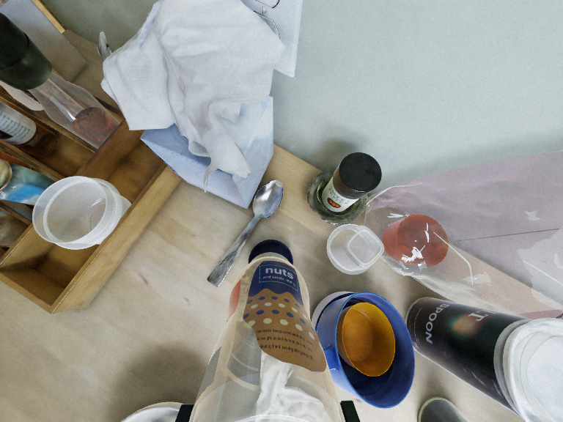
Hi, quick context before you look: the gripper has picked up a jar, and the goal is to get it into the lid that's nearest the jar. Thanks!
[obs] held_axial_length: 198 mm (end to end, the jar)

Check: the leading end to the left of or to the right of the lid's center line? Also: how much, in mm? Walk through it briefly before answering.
Leading end at [270, 273], lid at [270, 261]
Gap along the axis ≈ 26.5 mm
Pushed straight in, it lands at [270, 273]
Its miss has a component of 0.5 px to the left
Scale that way ≈ 0.69 px/mm
Offset = 0.5 / 0.69 = 0.7 mm
So: Left, 0.7 mm
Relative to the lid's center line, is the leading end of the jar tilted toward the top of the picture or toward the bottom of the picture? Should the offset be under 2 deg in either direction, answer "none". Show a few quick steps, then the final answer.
Leading end at [270, 273]
50 mm back along its center line: [269, 293]
If it were straight, that would be at [269, 276]
The difference has a component of 18.1 px toward the bottom of the picture
At about 0.95 px/mm, that's 18.1 / 0.95 = 19.1 mm
Its tail end leans asin(19.1 / 50) = 22° that way, so its leading end points toward the top of the picture
So: Up
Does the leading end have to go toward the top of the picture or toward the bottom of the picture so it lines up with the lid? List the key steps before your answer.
Leading end at [270, 273], lid at [270, 261]
Gap along the axis ≈ 26.5 mm
Pushed straight in, it lands at [270, 273]
Its miss has a component of 11.1 px toward the bottom of the picture
Scale that way ≈ 0.71 px/mm
Offset = 11.1 / 0.71 = 15.6 mm
So: Up
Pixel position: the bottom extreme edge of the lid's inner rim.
[270, 284]
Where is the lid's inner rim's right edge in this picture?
[292, 261]
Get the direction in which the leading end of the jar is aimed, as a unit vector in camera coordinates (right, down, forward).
[-0.04, -0.15, 0.99]
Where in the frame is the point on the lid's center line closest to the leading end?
[270, 261]
